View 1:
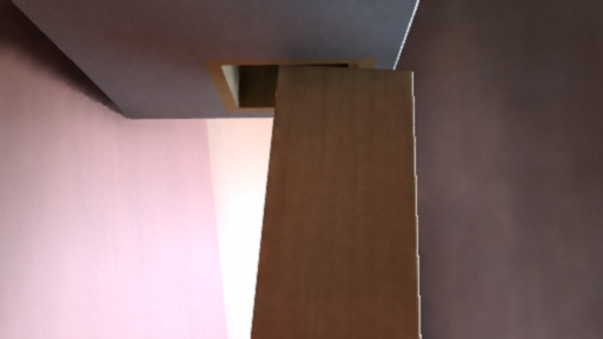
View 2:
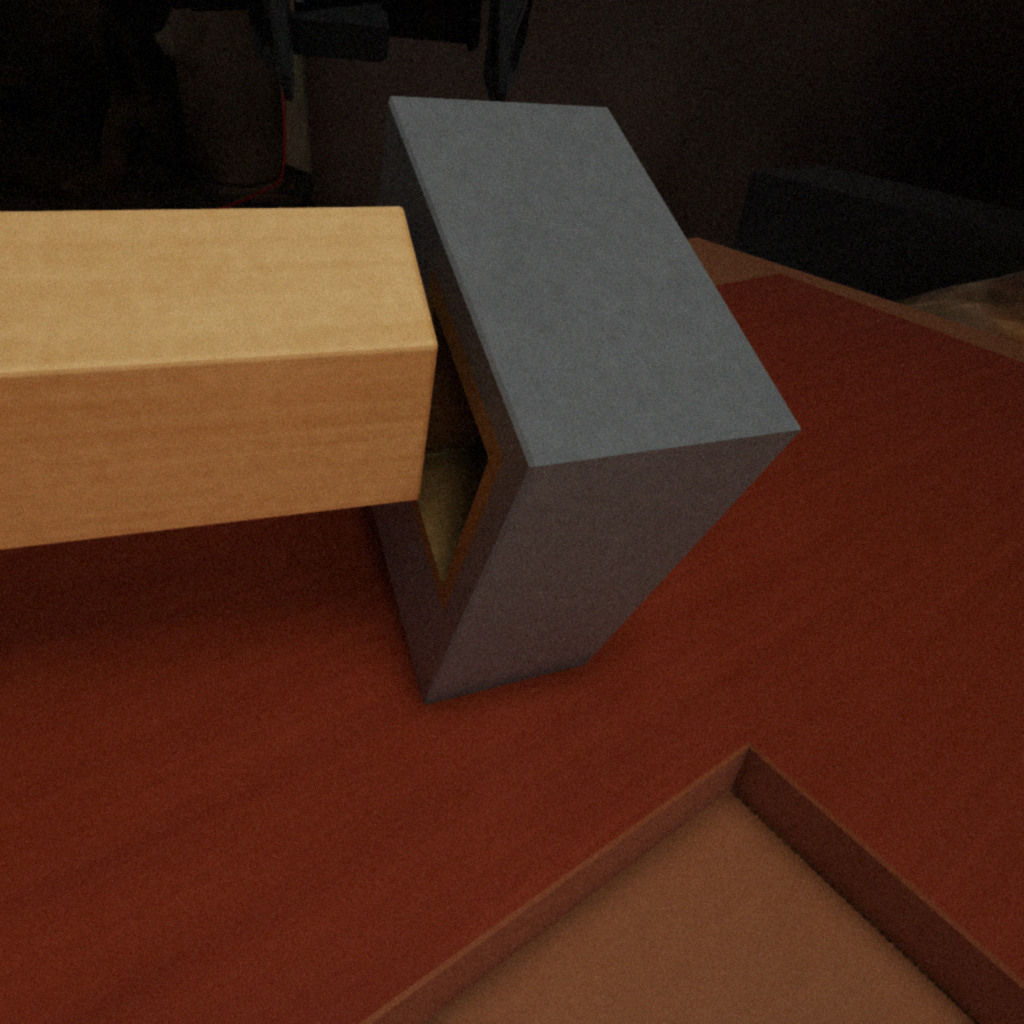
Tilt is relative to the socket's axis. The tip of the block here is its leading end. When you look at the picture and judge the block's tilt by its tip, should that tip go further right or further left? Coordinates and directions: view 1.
The tip should go further left.
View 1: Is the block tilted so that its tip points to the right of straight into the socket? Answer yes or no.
yes
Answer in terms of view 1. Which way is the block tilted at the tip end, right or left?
Right
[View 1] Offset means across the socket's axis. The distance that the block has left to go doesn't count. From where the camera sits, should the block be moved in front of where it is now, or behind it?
behind
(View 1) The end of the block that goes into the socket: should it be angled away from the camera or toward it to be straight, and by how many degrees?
Toward the camera, 4°
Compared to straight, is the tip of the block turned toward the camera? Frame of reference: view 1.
No
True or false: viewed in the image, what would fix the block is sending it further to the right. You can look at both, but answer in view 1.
False
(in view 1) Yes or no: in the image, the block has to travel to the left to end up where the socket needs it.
Yes
